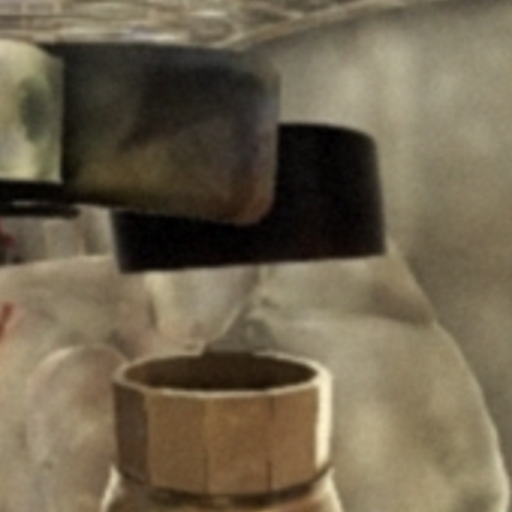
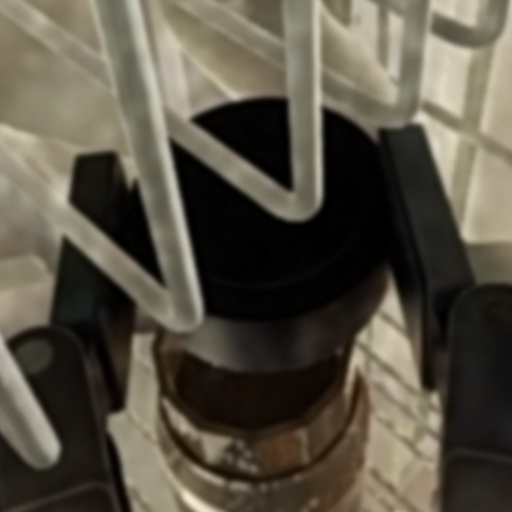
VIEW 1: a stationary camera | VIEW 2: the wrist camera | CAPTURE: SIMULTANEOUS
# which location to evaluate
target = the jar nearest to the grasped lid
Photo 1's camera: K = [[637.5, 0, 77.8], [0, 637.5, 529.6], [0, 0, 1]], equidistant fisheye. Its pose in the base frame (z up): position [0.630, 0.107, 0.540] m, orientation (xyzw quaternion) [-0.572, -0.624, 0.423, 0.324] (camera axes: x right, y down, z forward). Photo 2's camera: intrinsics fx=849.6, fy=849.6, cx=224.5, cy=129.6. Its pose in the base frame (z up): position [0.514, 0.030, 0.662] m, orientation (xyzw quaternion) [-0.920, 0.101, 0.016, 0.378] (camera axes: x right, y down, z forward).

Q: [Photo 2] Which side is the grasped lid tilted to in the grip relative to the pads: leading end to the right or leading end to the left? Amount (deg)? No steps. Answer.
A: 0°
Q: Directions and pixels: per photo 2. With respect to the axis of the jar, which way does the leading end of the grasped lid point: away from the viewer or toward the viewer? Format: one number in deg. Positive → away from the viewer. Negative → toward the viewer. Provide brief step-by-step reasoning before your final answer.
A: Leading end at (266, 255)
10 mm back along its center line: (262, 224)
If it were straight, that would be at (261, 221)
The difference has a component of 3.4 px toward the viewer
At about 4.64 px/mm, that's 3.4 / 4.64 = 0.7 mm
Its top leans asin(0.7 / 10) = 4° that way, so its leading end points away from the viewer
Answer: 4
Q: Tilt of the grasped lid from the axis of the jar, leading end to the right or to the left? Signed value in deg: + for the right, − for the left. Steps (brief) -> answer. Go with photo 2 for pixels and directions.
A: Leading end at (266, 255)
10 mm back along its center line: (262, 224)
If it were straight, that would be at (261, 221)
The difference has a component of 0.5 px to the left
At about 5.85 px/mm, that's 0.5 / 5.85 = 0.1 mm
Its top leans asin(0.1 / 10) = 1° that way, so its leading end points to the right
Answer: 1
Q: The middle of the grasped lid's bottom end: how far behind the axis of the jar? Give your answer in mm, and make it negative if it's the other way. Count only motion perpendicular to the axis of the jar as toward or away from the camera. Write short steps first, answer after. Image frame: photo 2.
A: Photo 2: leading end at (266, 255), jar at (251, 342)
Photo 1: leading end at (251, 260), jar at (220, 368)
Let g be the gap along the axis, d the offset away from photo 2's camera, and s the offset to the right in photo 2
s ≈ 5.0 mm
In photo 2 it looks 14.5 mm out along the axis: 0.51 g + 0.86 d - 0.03 s = 14.5
In photo 1 it looks 17.9 mm out along the axis: 0.98 g - 0.2 s = 17.9
Solving: g = 19.3 mm, d = 5.6 mm
Answer: 5.6
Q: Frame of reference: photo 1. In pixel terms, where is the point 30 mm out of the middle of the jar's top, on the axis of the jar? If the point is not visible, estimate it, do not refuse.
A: (213, 198)
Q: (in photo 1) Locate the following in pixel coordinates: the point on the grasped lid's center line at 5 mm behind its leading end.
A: (248, 230)
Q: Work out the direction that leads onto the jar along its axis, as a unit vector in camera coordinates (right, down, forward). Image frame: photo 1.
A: [0.08, 0.90, 0.43]
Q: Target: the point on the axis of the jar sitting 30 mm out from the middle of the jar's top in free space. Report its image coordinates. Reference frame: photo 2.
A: (236, 249)
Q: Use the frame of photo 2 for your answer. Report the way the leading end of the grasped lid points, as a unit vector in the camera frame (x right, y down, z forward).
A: [0.11, 0.64, 0.76]
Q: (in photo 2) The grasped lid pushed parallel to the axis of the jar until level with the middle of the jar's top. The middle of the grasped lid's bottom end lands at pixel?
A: (273, 313)
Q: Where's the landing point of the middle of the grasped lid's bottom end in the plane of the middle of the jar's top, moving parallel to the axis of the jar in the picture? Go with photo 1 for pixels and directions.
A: (253, 375)
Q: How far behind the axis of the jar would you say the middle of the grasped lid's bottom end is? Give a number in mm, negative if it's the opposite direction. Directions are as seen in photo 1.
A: -4.9
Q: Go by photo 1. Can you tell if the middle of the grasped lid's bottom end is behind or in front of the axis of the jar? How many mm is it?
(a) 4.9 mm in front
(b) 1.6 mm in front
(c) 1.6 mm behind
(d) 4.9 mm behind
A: a
